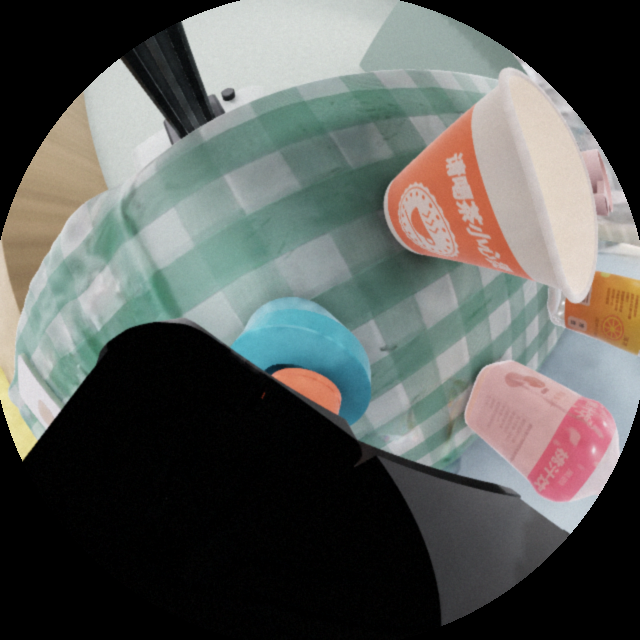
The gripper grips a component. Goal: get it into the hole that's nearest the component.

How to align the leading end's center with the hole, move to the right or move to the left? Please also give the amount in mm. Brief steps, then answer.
Leading end at (303, 395), hole at (293, 392)
Gap along the axis ≈ 3.5 mm
Pushed straight in, it lands at (305, 389)
Its miss has a component of 10.3 px to the right
Scale that way ≈ 2.21 px/mm
Offset = 10.3 / 2.21 = 4.7 mm
Answer: 4.7 mm left

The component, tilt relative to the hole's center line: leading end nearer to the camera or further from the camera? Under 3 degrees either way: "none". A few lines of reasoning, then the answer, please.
Leading end at (303, 395)
10 mm back along its center line: (297, 413)
If it were straight, that would be at (298, 412)
The difference has a component of 1.4 px further from the camera
At about 1.47 px/mm, that's 1.4 / 1.47 = 1.0 mm
Its rear end leans asin(1.0 / 10) = 6° that way, so its leading end points nearer to the camera
Answer: Nearer

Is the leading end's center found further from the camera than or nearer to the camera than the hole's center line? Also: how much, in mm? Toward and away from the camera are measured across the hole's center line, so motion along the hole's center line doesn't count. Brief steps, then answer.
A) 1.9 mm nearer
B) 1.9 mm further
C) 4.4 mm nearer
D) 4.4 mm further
Leading end at (303, 395), hole at (293, 392)
Gap along the axis ≈ 3.5 mm
Pushed straight in, it lands at (305, 389)
Its miss has a component of 6.5 px nearer to the camera
Scale that way ≈ 1.48 px/mm
Offset = 6.5 / 1.48 = 4.4 mm
Answer: C

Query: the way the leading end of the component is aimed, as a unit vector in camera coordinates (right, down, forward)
[0.18, -0.53, 0.83]
